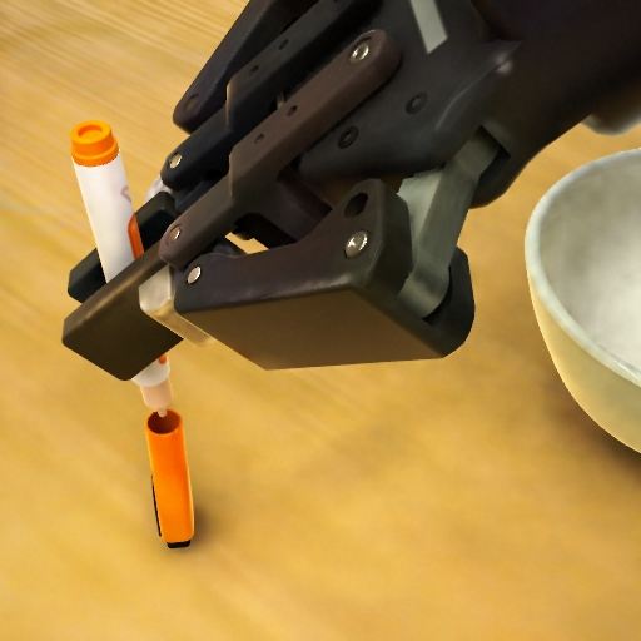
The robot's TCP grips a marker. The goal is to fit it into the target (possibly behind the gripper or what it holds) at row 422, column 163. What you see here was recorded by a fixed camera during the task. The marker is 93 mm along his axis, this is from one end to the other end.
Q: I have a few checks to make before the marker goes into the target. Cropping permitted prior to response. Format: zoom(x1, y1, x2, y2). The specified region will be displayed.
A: zoom(100, 330, 230, 460)
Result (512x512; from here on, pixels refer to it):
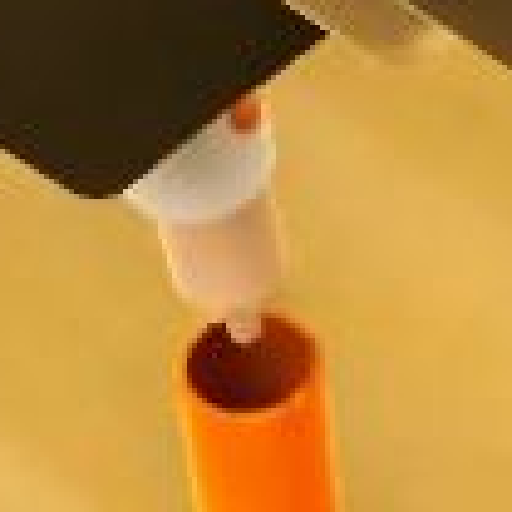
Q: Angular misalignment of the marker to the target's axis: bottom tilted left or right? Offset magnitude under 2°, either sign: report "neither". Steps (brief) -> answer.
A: Bottom at x=247, y=338
10 mm back along its center line: x=224, y=241
If it were straight, that would be at x=234, y=240
The difference has a component of 10.0 px left
At about 14.86 px/mm, that's 10.0 / 14.86 = 0.7 mm
Its upper end leans asin(0.7 / 10) = 4° that way, so its bottom points right
So: right
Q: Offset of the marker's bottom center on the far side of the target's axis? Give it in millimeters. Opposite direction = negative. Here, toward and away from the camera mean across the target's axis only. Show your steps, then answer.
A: Bottom at x=247, y=338, target at x=249, y=363
Gap along the axis ≈ 2.2 mm
Pushed straight in, it lands at x=250, y=360
Its miss has a component of 3.2 px to the far side
Scale that way ≈ 10.74 px/mm
Offset = 3.2 / 10.74 = 0.3 mm
So: 0.3
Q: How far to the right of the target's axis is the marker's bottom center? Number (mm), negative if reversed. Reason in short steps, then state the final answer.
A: Bottom at x=247, y=338, target at x=249, y=363
Gap along the axis ≈ 2.2 mm
Pushed straight in, it lands at x=250, y=360
Its miss has a component of 1.5 px right
Scale that way ≈ 14.44 px/mm
Offset = 1.5 / 14.44 = 0.1 mm
So: 0.1
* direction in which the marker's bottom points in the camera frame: [0.06, 0.72, 0.69]
